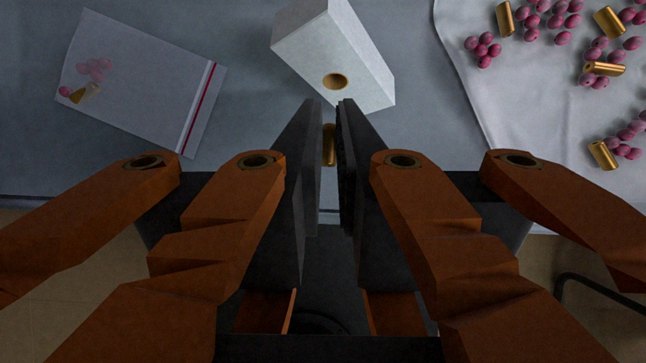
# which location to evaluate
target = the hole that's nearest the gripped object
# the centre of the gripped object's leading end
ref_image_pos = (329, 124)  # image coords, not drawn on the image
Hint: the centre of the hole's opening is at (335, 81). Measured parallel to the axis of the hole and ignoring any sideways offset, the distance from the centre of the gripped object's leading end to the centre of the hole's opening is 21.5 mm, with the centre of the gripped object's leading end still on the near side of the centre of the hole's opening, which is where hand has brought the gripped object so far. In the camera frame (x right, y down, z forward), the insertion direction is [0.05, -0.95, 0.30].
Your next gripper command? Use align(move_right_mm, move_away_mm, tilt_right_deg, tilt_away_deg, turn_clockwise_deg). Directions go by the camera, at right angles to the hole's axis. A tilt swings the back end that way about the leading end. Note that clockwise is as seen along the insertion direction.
align(1.6, -2.9, 0, -14, 0)
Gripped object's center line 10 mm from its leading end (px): (329, 145)
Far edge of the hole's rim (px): (335, 89)
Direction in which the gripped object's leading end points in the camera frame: [0.04, -1.00, 0.06]
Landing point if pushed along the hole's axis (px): (331, 85)
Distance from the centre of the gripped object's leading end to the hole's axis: 3.3 mm
